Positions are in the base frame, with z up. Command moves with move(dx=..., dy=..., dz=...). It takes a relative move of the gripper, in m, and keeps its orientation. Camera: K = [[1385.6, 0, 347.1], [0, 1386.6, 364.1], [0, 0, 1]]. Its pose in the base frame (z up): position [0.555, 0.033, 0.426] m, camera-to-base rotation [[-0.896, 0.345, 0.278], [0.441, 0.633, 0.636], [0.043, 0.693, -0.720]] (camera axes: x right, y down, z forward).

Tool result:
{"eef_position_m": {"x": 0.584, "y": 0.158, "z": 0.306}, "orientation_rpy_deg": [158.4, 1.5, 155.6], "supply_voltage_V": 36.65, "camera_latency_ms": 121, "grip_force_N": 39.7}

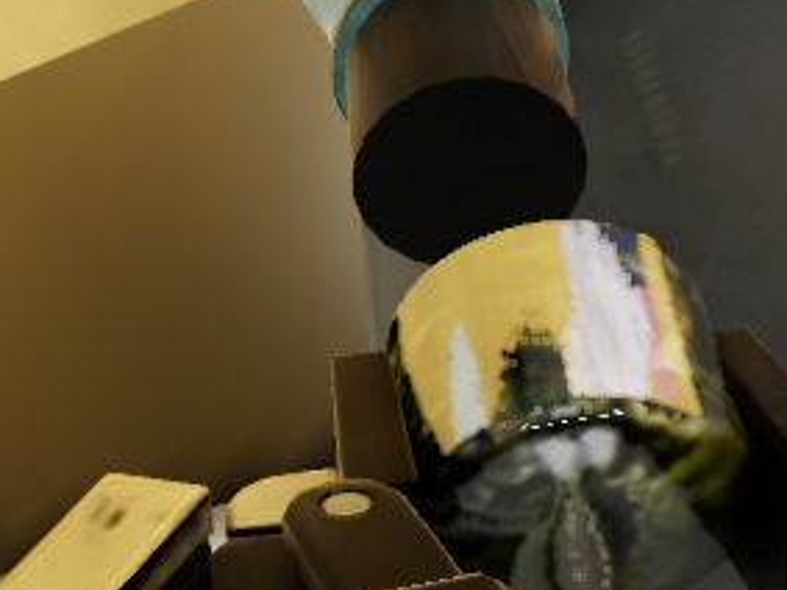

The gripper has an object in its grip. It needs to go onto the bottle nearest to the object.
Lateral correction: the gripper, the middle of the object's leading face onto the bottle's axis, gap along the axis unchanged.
move(dx=0.005, dy=-0.001, dz=0.000)

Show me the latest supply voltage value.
36.65 V
